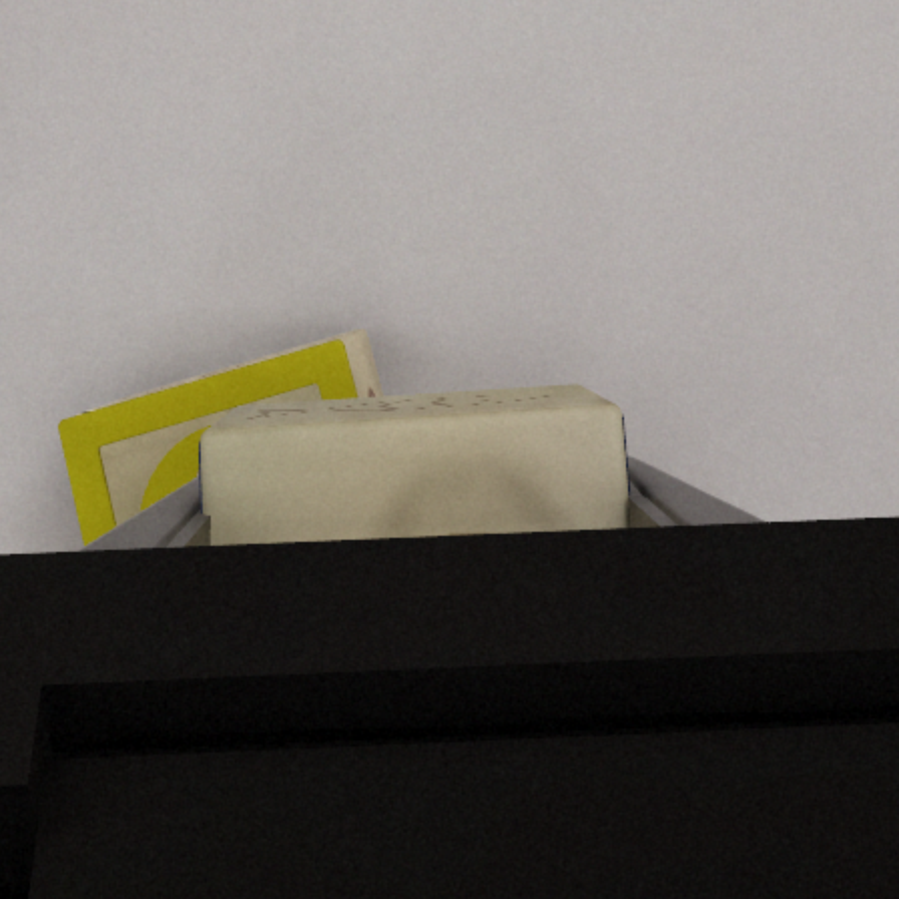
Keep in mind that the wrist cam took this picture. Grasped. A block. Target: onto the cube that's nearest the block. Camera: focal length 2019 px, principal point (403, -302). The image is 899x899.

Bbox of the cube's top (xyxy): [54, 336, 424, 738]
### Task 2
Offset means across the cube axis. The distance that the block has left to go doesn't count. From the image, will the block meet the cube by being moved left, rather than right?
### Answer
Yes
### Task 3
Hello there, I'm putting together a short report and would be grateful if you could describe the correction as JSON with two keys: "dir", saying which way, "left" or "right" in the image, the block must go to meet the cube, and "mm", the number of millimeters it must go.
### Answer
{"dir": "left", "mm": 19.6}
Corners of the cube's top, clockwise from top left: (54, 420), (342, 336), (424, 650), (124, 738)
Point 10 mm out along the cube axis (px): (220, 548)
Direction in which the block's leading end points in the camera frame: [0.00, 0.28, 0.96]
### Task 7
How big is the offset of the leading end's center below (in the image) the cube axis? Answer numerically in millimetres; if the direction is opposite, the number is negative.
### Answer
-0.6
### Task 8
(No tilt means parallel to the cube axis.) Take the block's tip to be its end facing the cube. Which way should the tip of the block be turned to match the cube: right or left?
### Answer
Right
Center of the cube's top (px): (235, 533)
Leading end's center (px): (419, 586)
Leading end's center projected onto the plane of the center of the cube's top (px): (439, 528)
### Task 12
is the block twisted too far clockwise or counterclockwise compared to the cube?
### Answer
clockwise
